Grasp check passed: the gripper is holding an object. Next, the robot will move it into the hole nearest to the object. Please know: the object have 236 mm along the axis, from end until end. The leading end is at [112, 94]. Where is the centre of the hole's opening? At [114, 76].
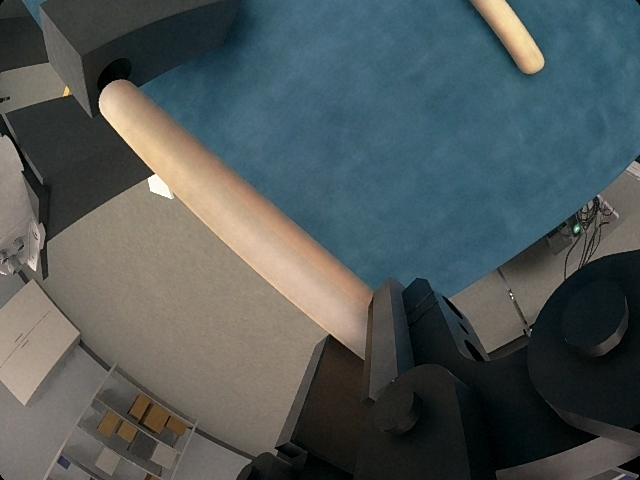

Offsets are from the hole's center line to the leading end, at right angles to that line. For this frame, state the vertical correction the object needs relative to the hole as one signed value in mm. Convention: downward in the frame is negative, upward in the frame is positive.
+4.8 mm
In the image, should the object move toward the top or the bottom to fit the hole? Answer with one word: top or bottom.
top
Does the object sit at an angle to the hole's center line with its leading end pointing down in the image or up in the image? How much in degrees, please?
1.3° down
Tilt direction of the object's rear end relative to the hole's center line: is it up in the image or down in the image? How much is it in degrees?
1.3° up
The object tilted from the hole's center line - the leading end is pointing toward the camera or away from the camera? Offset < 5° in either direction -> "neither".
Away
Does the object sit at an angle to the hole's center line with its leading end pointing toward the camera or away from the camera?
Away
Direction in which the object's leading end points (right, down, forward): [-0.75, -0.66, 0.01]
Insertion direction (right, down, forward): [-0.69, -0.68, -0.27]
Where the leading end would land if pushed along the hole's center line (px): [105, 85]
